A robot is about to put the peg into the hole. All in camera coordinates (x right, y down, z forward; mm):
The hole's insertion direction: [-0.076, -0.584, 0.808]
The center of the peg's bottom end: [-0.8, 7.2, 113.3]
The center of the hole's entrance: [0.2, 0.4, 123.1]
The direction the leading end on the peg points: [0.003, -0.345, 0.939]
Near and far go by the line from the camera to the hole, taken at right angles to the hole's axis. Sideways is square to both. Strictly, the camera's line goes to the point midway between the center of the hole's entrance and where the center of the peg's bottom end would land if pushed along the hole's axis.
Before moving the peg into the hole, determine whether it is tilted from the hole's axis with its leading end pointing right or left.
right

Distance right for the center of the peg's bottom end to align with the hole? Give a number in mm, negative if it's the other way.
1.9

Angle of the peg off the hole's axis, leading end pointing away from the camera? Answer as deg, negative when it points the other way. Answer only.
16.1
